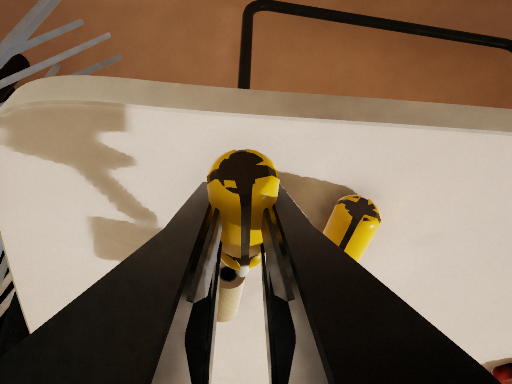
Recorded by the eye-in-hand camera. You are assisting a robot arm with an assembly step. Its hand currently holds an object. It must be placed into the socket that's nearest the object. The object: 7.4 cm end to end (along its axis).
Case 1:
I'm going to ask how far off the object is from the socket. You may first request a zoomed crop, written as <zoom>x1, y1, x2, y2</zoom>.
<zoom>210, 190, 310, 290</zoom>
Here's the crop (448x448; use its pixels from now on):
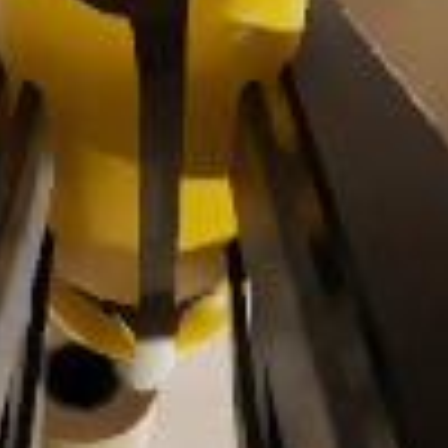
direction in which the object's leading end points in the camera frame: [-0.03, 0.50, 0.87]
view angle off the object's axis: 18°
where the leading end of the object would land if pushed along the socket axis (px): [141, 381]
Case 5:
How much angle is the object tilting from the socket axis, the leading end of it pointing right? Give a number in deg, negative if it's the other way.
4
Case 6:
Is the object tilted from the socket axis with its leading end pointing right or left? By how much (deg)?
4° right
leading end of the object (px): [143, 373]
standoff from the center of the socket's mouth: 1.2 mm
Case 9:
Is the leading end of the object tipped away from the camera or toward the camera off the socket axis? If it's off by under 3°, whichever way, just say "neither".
away
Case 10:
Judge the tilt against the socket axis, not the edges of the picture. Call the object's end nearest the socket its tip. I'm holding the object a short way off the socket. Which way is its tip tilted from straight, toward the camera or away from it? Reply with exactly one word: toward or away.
away
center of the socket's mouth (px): [80, 375]
